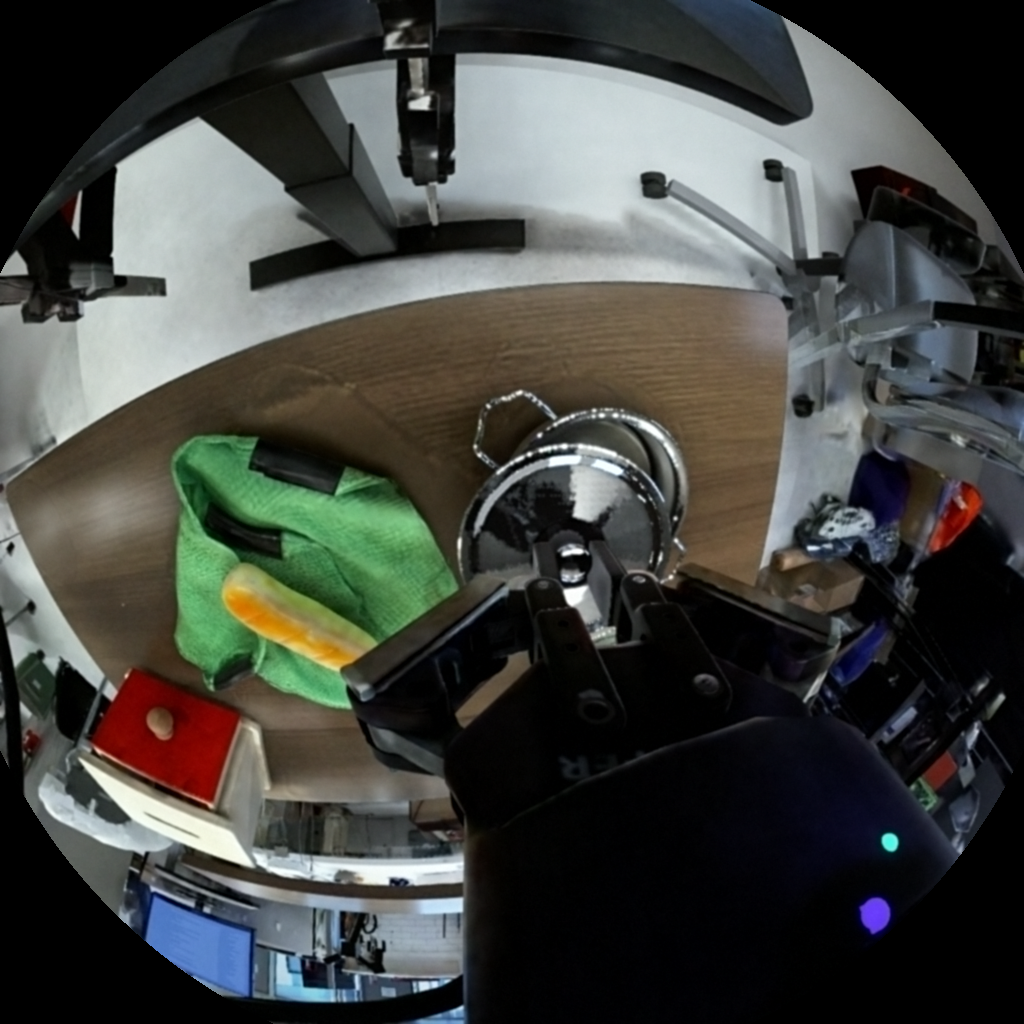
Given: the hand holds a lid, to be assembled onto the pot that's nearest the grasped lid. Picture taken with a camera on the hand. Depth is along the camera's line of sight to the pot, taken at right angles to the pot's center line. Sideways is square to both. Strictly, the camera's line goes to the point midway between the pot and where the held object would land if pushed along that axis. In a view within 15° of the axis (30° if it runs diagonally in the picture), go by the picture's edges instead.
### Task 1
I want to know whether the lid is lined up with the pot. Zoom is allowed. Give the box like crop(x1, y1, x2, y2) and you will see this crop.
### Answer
crop(340, 300, 770, 730)
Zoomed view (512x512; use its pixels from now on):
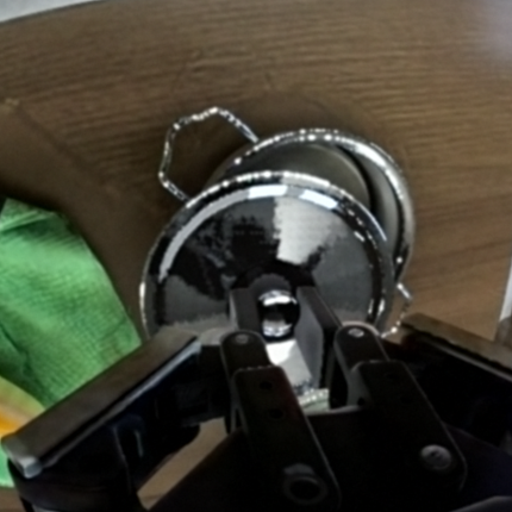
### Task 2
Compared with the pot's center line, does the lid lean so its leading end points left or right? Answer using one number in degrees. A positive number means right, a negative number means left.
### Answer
2
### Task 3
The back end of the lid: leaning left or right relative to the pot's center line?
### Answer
left
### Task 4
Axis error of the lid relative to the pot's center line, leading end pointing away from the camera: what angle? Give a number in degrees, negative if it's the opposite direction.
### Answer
11
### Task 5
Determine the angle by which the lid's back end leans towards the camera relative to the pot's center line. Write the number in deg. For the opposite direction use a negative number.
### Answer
11
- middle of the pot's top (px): [311, 254]
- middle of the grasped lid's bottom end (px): [271, 301]
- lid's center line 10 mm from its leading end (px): [276, 312]
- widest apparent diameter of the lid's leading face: 255 px
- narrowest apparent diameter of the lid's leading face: 232 px
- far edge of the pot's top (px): [357, 330]
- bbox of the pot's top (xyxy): [187, 129, 416, 353]
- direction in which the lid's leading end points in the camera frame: [-0.02, -0.30, 0.95]
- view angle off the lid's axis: 25°
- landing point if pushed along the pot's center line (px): [262, 284]
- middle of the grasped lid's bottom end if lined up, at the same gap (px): [322, 268]
